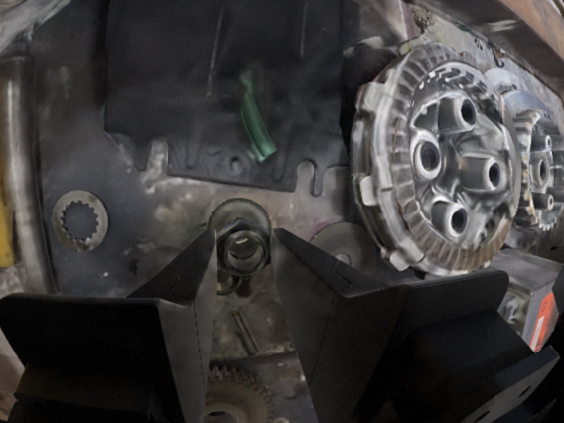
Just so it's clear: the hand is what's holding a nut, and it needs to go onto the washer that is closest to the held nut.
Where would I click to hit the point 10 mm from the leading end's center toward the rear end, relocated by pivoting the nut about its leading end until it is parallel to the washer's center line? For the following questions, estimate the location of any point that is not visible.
(247, 251)
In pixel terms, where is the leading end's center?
(242, 245)
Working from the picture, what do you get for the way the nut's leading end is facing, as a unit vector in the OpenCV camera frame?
[-0.08, -0.26, 0.96]
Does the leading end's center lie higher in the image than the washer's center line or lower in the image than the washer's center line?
Lower
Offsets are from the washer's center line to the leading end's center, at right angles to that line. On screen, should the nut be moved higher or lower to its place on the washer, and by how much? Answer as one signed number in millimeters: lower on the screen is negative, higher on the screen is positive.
+3.2 mm
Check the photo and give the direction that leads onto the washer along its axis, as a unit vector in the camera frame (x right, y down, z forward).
[-0.17, -0.14, 0.98]
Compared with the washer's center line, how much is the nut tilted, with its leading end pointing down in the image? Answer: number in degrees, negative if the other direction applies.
-7
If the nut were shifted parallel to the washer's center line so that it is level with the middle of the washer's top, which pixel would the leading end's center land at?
(236, 237)
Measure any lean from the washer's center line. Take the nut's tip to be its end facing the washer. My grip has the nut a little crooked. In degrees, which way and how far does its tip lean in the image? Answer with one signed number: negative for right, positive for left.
-5°
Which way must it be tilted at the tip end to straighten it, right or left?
left
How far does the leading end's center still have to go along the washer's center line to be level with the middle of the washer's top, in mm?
Unclear when looking along the axis: about 4 to 19 mm. A side view would help.
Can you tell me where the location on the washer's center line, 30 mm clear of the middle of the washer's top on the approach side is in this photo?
(253, 245)
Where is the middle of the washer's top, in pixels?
(239, 230)
